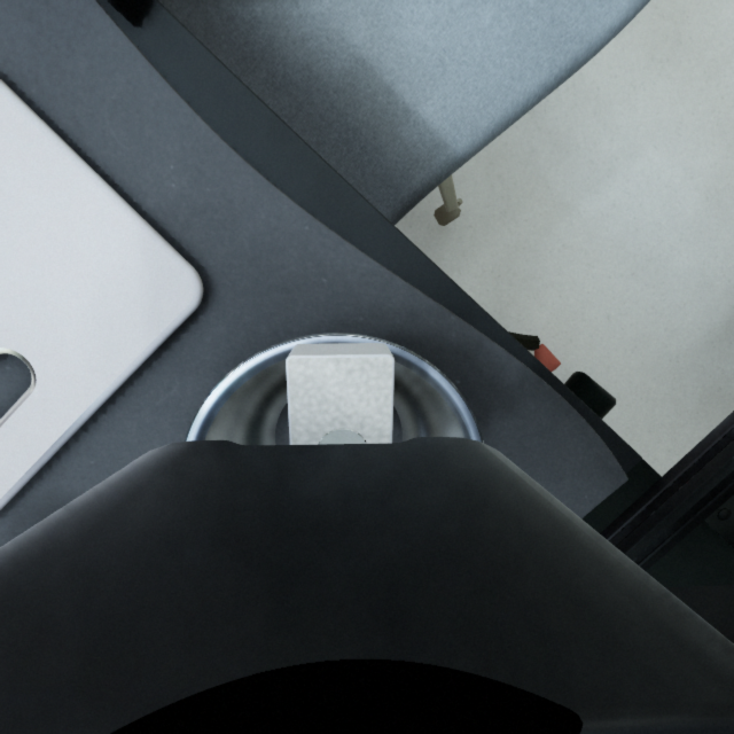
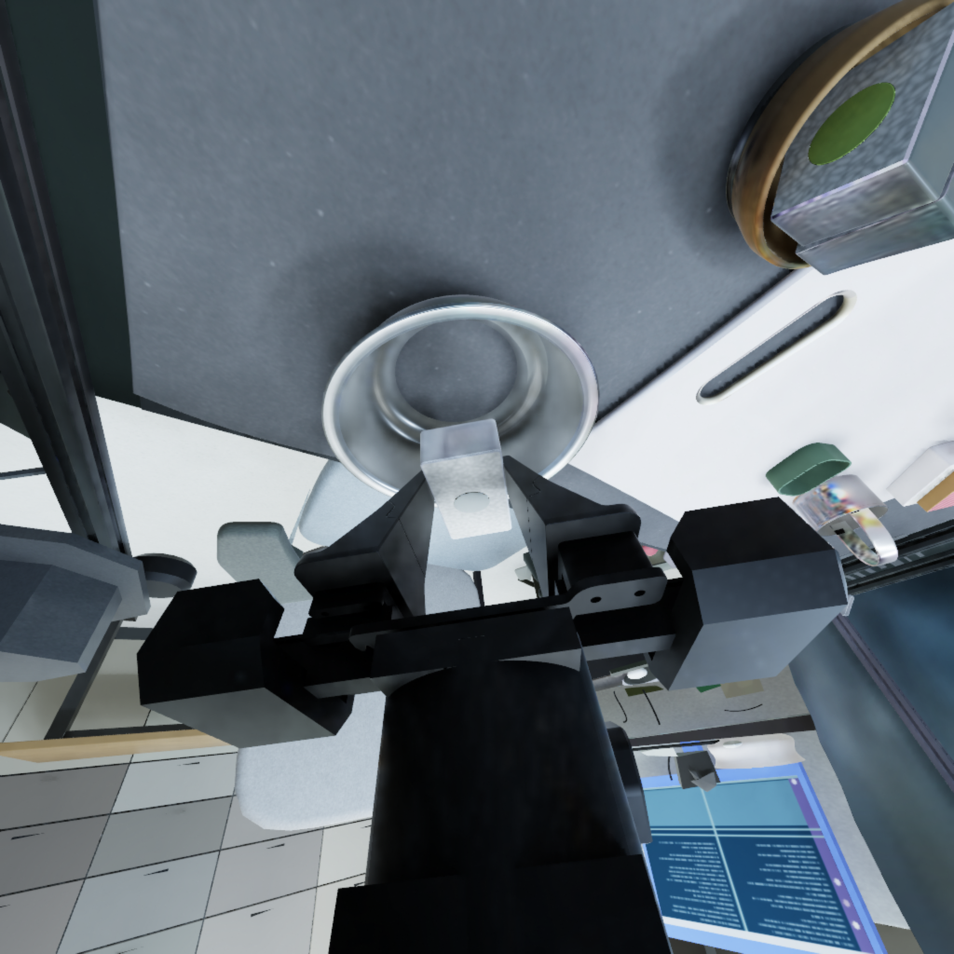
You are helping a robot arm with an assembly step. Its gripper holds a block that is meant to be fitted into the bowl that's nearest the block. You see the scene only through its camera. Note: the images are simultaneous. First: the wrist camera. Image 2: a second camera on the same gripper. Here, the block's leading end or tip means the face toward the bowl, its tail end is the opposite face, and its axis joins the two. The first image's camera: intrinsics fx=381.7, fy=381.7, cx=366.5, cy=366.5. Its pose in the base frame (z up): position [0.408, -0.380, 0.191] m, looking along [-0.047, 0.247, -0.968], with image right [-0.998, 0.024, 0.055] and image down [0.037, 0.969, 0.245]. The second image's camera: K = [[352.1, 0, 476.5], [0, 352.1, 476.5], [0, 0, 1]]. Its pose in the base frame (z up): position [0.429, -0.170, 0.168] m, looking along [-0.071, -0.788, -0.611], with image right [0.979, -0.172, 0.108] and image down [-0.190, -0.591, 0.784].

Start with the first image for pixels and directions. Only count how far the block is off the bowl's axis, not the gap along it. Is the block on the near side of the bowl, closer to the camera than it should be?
Yes
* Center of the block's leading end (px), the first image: [341, 428]
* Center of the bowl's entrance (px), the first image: [337, 484]
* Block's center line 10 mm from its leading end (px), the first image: [341, 439]
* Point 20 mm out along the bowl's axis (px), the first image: [336, 514]
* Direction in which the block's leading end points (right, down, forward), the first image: [-0.06, -0.26, 0.97]
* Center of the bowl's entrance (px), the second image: [463, 434]
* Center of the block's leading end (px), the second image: [469, 470]
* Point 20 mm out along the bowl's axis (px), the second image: [467, 465]
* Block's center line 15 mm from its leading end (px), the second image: [471, 492]
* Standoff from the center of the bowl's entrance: 2 mm
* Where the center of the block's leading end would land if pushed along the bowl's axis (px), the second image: [468, 468]
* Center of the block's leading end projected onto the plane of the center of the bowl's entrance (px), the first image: [341, 426]

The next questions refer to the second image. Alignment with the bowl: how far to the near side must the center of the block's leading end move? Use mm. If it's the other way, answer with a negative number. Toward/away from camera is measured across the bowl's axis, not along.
27

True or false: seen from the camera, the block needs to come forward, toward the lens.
True
